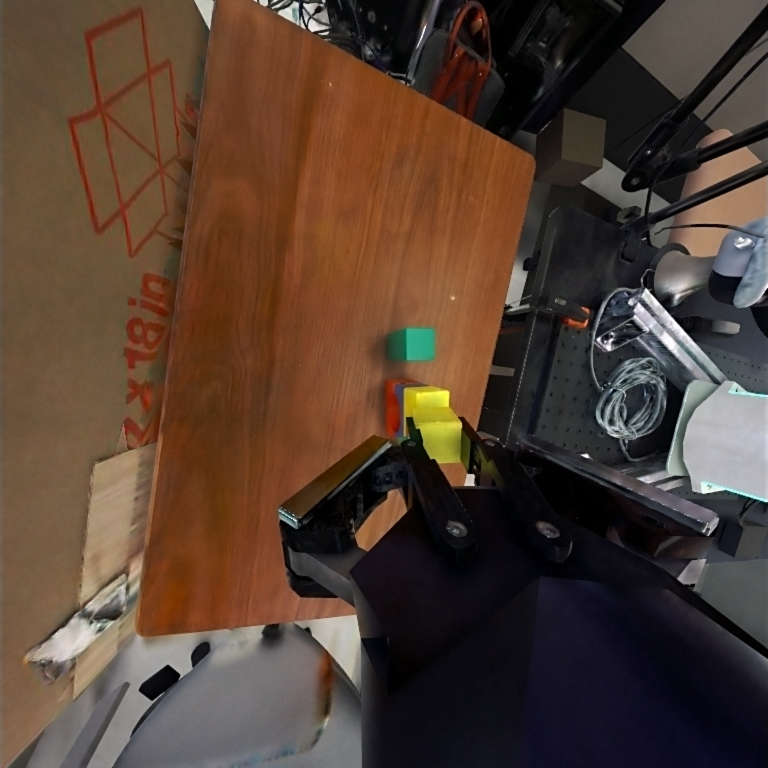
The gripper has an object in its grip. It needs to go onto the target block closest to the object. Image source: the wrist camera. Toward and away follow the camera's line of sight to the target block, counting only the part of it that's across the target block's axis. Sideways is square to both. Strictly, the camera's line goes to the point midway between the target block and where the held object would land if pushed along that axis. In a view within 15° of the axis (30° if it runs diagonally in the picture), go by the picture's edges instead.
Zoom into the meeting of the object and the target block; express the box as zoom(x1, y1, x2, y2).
zoom(340, 350, 480, 490)
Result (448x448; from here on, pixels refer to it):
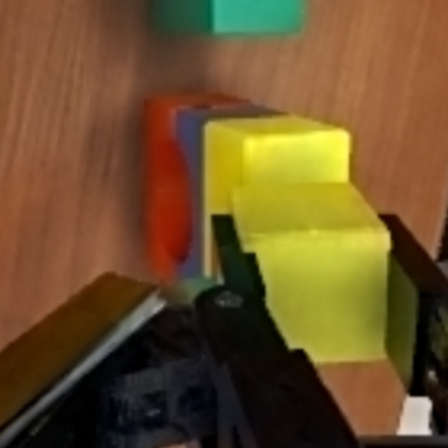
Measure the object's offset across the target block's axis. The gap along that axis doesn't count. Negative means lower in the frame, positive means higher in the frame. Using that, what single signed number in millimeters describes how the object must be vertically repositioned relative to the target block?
-1.8 mm
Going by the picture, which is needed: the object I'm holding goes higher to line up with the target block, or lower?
lower
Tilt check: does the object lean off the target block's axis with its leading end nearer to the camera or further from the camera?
Further
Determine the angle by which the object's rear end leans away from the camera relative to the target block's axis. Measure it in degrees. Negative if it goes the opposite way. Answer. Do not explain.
-9
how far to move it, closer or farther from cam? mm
farther, 8.1 mm
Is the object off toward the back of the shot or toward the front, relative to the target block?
Toward the front
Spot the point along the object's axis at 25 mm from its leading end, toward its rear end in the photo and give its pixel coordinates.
[313, 288]
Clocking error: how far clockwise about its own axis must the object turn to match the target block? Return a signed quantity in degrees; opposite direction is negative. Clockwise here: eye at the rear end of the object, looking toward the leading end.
4
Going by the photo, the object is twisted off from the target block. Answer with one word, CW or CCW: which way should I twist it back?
CW
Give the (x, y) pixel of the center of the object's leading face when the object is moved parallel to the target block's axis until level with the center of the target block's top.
[277, 230]
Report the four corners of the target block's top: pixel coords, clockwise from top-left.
[244, 135], [352, 129], [346, 360], [242, 375]
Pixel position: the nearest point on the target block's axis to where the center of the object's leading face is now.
[312, 262]
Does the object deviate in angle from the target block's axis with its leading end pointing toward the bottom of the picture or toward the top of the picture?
Up
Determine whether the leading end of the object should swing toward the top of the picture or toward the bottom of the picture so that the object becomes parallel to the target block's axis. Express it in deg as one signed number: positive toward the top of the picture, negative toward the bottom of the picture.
-14
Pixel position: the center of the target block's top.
[297, 252]
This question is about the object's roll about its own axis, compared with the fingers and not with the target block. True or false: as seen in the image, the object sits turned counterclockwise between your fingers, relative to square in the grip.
True
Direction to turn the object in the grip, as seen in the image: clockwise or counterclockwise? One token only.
clockwise
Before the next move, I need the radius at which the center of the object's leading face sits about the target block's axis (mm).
8.3 mm
